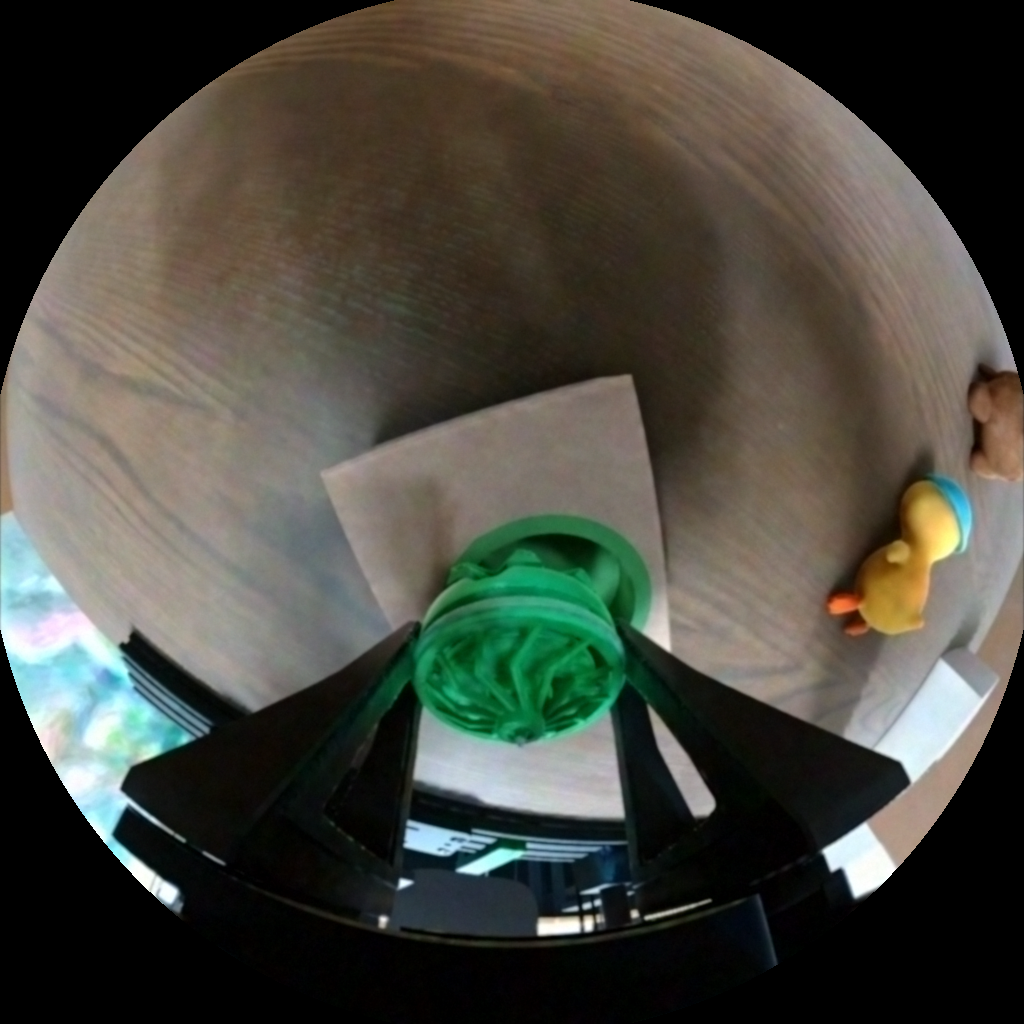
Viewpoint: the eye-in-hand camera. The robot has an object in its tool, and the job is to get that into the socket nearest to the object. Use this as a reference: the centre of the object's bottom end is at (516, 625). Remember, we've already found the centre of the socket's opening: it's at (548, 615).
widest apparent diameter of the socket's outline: 178 px
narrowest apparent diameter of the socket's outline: 143 px
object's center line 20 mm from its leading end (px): (518, 680)
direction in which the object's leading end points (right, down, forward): [-0.01, -0.41, 0.91]
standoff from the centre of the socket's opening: 3.7 mm
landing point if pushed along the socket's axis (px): (516, 617)

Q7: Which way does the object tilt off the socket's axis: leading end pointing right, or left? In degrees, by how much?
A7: 1° right

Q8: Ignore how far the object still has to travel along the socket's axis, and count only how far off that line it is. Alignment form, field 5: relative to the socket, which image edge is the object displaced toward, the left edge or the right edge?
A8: Left edge

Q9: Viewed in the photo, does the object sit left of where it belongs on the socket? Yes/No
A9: Yes

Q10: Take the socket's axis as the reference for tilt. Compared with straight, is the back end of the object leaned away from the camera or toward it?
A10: Away from the camera

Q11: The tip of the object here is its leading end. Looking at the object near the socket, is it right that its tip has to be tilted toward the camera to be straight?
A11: No
